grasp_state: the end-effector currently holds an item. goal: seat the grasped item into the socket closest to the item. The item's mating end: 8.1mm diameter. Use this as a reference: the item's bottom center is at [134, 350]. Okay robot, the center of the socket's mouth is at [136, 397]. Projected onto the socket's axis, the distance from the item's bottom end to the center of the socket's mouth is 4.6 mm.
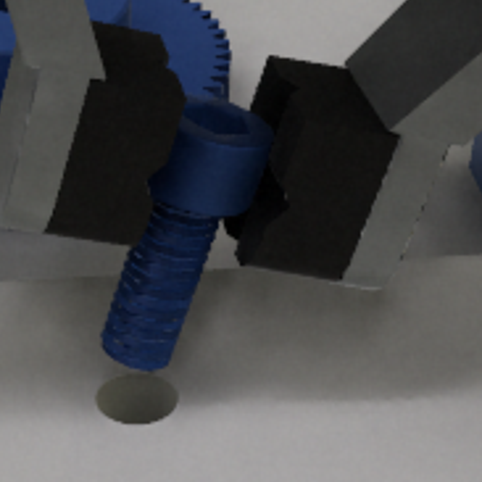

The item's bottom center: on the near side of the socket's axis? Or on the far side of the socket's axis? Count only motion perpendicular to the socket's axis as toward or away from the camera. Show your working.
Bottom at [134, 350], socket at [136, 397]
Gap along the axis ≈ 4.6 mm
Pushed straight in, it lands at [134, 382]
Its miss has a component of 15.1 px to the far side
Scale that way ≈ 5.78 px/mm
Offset = 15.1 / 5.78 = 2.6 mm
=> Far side
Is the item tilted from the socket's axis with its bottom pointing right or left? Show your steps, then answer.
Bottom at [134, 350]
20 mm back along its center line: [190, 187]
If it were straight, that would be at [134, 197]
The difference has a component of 56.5 px right
At about 9.9 px/mm, that's 56.5 / 9.9 = 5.7 mm
Its upper end leans asin(5.7 / 20) = 17° that way, so its bottom points left
=> Left
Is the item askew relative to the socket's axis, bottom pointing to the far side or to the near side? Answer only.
Near side
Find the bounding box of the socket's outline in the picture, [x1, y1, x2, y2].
[97, 371, 177, 423]
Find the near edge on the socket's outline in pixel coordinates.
[137, 423]
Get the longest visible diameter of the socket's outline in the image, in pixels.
81 px
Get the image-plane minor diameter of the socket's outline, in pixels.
52 px
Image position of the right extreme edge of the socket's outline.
[177, 396]
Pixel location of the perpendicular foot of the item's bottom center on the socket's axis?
[137, 365]
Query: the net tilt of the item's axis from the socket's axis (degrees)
19°
